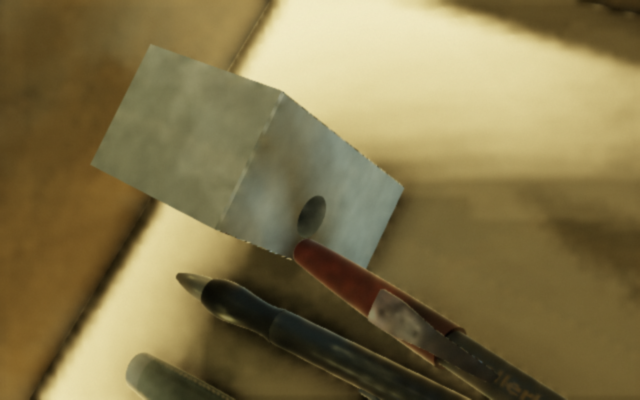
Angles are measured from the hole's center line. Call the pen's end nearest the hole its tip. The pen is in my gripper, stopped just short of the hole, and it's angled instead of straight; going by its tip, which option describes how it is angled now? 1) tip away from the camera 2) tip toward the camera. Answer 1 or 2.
1
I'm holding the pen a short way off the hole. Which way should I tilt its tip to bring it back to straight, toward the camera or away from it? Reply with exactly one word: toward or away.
toward
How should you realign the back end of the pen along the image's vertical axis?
Tilt it up
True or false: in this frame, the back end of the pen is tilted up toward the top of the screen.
False
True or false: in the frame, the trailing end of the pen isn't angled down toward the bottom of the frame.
False
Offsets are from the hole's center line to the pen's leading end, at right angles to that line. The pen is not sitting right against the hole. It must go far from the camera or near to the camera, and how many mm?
Far from the camera, by 3 mm.
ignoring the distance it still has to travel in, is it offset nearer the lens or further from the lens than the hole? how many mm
nearer the lens, 3 mm
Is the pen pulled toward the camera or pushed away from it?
pulled
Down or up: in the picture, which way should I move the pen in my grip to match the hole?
up
